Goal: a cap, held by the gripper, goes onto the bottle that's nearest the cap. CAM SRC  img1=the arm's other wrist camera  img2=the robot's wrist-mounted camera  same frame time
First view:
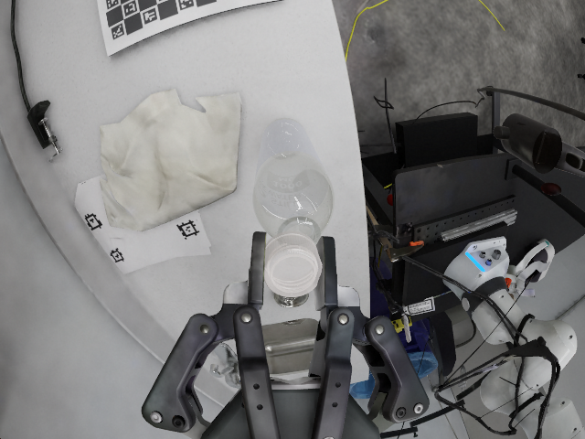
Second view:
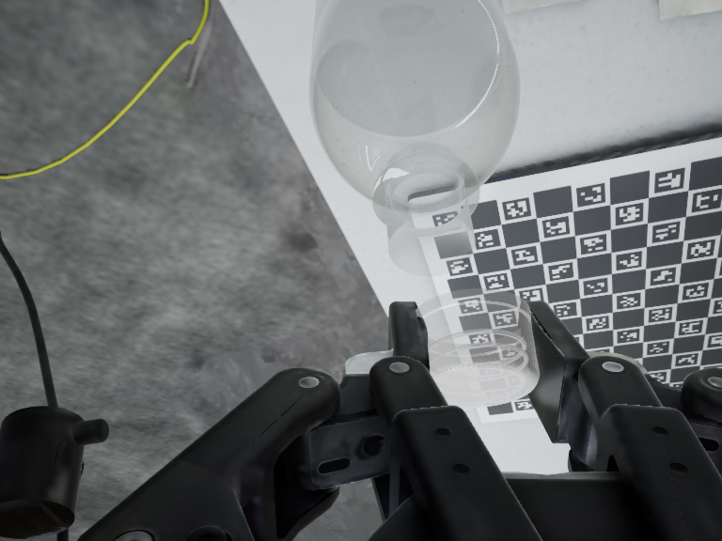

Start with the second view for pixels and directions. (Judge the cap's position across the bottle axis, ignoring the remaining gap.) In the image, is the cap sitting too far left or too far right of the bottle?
Right
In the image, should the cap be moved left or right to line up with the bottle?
Left
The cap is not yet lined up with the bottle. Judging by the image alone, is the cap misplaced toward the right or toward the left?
Toward the right
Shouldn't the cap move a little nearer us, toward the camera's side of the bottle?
Yes
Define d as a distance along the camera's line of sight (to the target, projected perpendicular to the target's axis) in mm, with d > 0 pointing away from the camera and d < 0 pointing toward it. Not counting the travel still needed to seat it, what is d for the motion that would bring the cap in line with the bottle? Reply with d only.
-12.8
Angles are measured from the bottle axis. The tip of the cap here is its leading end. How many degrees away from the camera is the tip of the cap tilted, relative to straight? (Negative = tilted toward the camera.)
-10°
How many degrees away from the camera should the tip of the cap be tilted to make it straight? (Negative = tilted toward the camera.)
10°
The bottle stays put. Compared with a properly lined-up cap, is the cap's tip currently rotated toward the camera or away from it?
The tip is rotated 10° toward the camera.
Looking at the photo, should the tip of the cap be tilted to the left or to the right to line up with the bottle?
To the left.
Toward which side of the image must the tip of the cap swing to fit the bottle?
Left
